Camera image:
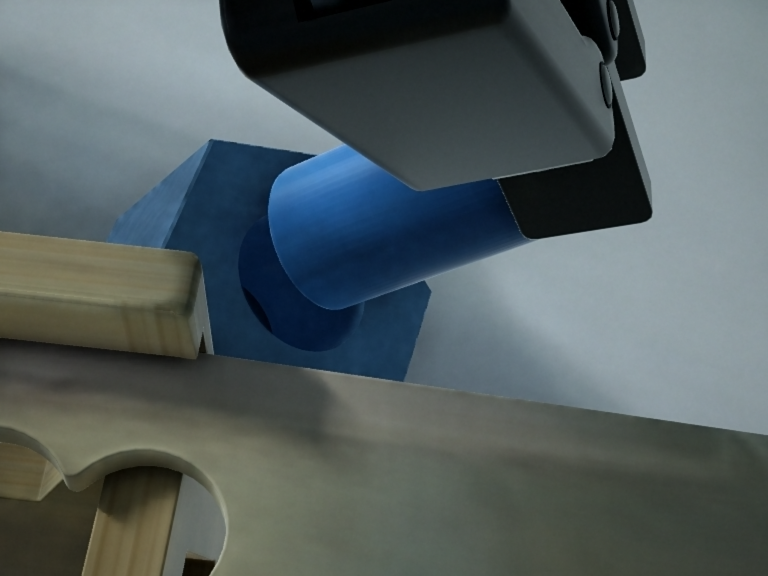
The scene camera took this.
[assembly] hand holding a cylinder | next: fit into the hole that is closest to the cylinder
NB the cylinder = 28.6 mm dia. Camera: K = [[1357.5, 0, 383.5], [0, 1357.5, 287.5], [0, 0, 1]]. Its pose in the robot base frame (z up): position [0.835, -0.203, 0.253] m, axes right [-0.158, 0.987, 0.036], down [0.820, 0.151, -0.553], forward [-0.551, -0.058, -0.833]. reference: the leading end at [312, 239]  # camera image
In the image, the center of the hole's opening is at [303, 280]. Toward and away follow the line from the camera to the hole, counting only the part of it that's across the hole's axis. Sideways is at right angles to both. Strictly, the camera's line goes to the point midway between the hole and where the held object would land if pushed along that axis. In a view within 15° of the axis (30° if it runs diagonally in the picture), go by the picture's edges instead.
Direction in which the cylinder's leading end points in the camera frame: [-0.82, 0.29, 0.50]
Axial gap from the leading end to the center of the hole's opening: 8.3 mm
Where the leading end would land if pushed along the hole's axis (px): [289, 255]

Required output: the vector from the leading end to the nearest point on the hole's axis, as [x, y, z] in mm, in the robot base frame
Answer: [3.6, 3.4, -2.5]

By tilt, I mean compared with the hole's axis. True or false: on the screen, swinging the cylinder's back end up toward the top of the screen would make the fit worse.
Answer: False

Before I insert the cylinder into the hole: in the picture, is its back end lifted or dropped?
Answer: Dropped

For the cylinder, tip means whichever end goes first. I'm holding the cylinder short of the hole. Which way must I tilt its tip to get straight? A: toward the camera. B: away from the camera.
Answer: B

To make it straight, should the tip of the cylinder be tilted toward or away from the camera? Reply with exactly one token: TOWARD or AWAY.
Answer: AWAY

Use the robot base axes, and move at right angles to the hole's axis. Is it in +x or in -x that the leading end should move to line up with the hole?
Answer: +x

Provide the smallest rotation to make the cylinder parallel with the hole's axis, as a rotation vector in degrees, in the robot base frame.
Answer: [18, 5, -4]

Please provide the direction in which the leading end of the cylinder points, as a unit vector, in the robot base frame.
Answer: [0.09, -0.79, -0.61]
